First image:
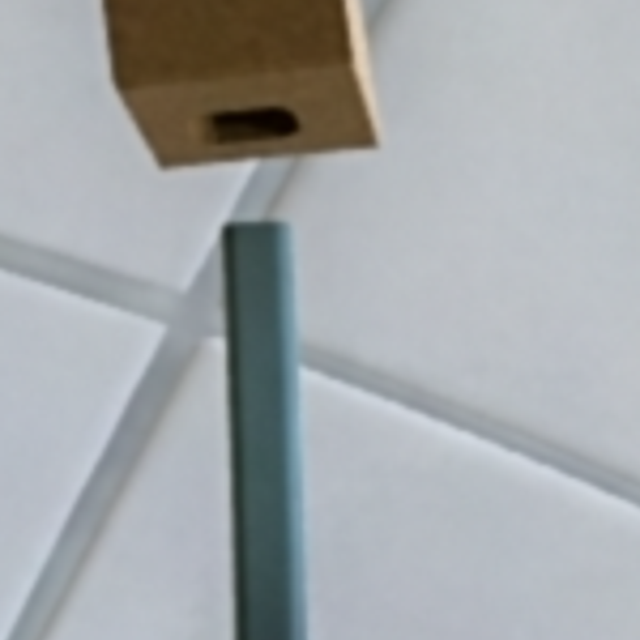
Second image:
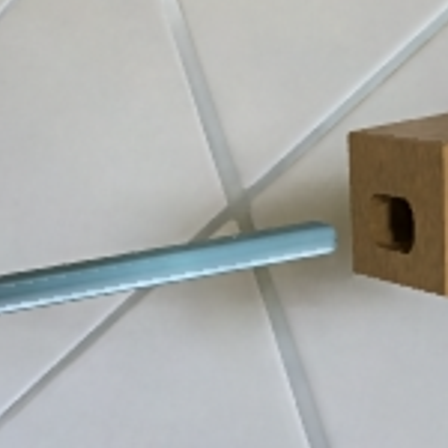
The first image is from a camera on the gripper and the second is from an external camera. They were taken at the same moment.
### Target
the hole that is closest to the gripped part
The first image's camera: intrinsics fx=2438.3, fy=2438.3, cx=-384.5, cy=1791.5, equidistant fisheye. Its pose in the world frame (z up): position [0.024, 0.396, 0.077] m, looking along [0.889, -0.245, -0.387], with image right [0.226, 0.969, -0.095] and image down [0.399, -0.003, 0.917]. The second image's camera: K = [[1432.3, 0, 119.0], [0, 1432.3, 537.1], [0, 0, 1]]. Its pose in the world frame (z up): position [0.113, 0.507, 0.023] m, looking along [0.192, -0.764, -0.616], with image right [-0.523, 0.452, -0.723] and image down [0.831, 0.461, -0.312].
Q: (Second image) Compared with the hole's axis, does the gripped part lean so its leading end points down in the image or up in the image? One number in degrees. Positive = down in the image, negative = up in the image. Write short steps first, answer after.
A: Leading end at [323, 236]
20 mm back along its center line: [120, 273]
If it were straight, that would be at [126, 280]
The difference has a component of 8.3 px up in the image
At about 11.88 px/mm, that's 8.3 / 11.88 = 0.7 mm
Its rear end leans asin(0.7 / 20) = 2° that way, so its leading end points down in the image
Answer: +2
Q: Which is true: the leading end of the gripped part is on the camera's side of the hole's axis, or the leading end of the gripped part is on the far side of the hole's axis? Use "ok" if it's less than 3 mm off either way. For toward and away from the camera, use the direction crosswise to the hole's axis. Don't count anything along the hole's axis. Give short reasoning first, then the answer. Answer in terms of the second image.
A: The second image: leading end at [323, 236], hole at [391, 223]
The first image: leading end at [256, 229], hole at [244, 126]
Let g be the gap along the axis, d the offset away from the second image's camera, and s the offset downward in the second image
s ≈ -0.1 mm
In the second image it looks 6.1 mm out along the axis: 0.82 g + 0.57 d = 6.1
In the first image it looks 0.0 mm across the axis (right is positive): -0.93 d + 0.36 s = 0.0
Solving: g = 7.5 mm, d = 0.0 mm
Answer: ok
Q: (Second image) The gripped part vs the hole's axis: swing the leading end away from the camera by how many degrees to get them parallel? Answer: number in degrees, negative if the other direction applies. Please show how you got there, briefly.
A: If it were straight, the gripped part would be seen about 58° from end-on
It's seen about 61° from end-on
Its rear end leans 61 - 58 = 3° away from the camera, so its leading end points towards the camera
Answer: +3
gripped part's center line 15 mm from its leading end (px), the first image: [265, 449]
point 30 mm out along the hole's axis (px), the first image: [293, 566]
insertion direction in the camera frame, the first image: [-0.06, -0.97, -0.24]
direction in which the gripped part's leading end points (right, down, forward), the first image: [0.00, -0.97, -0.24]
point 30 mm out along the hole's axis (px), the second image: [100, 287]
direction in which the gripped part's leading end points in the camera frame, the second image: [0.92, -0.22, 0.33]
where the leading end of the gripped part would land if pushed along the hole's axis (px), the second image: [391, 222]
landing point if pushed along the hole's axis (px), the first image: [243, 125]
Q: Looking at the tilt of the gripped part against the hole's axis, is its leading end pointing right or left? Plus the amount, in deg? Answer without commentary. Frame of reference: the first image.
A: 4 deg right
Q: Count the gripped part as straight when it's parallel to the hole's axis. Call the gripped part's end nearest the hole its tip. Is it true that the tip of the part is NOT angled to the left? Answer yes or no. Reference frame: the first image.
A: yes
